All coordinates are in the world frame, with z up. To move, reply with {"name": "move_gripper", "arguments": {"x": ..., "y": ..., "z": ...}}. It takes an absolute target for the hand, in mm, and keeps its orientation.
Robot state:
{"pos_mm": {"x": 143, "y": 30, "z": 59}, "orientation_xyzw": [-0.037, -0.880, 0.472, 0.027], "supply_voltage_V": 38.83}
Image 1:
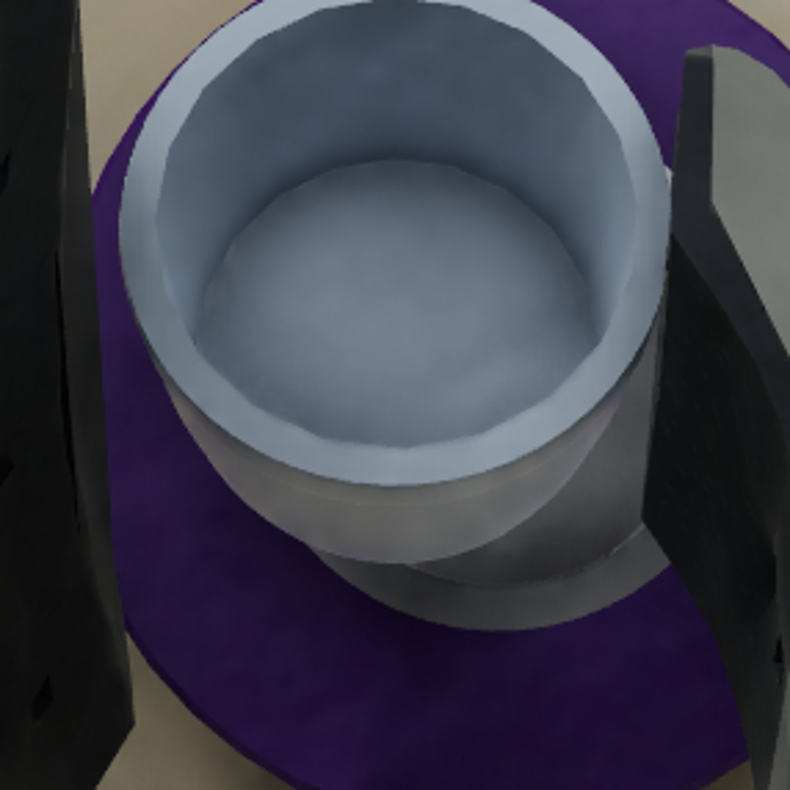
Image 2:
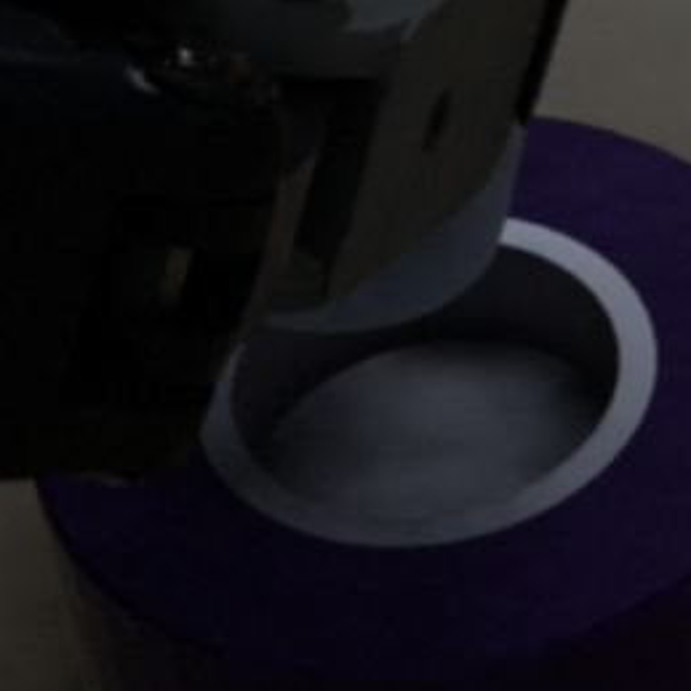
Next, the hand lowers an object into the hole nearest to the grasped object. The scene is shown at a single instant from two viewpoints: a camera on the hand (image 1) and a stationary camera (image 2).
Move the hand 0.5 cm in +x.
{"name": "move_gripper", "arguments": {"x": 148, "y": 30, "z": 59}}
